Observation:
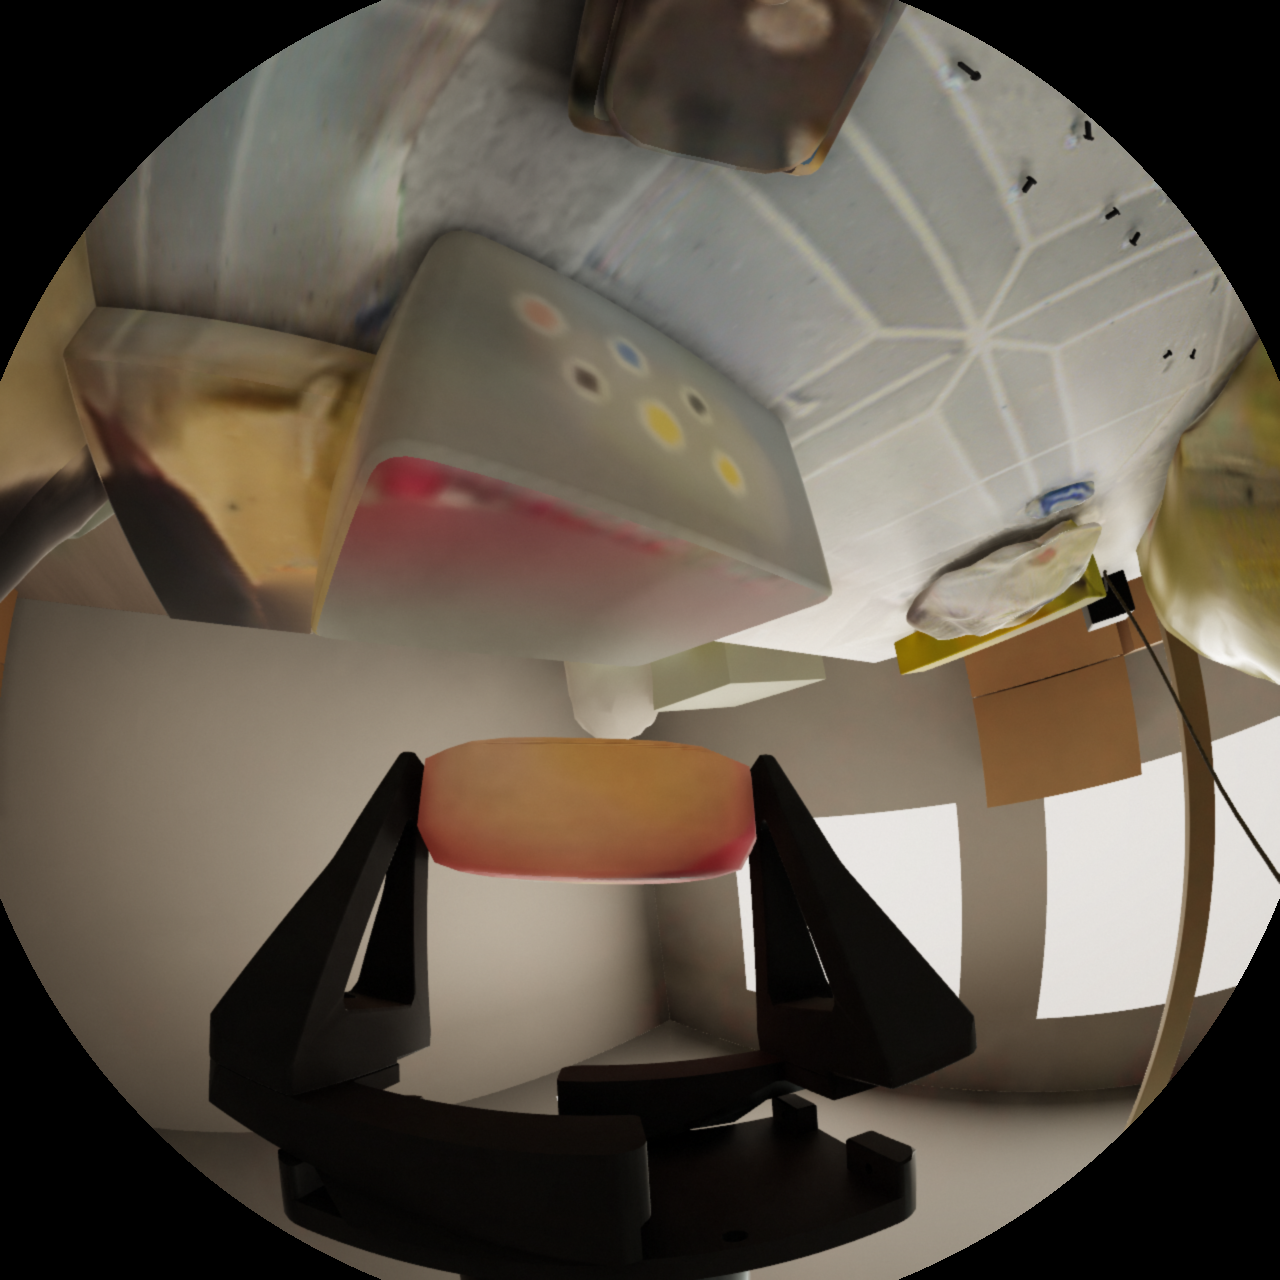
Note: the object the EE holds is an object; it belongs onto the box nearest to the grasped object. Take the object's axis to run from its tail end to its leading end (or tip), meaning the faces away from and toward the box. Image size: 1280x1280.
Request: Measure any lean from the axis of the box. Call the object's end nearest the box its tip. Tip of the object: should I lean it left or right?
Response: Left.
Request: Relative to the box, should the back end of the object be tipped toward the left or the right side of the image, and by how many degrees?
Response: Toward the right side, 7 degrees
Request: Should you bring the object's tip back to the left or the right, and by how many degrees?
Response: The left, 7°
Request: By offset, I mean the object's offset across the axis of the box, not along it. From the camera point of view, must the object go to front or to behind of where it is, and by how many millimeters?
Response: To front, 33.6 mm
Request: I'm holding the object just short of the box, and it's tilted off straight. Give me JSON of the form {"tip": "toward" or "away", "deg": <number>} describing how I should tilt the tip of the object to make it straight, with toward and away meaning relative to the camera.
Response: {"tip": "toward", "deg": 14}
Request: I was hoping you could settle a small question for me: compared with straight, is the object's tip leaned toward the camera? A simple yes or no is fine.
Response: No
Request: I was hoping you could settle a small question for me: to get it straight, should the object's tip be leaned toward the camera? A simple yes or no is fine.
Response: Yes
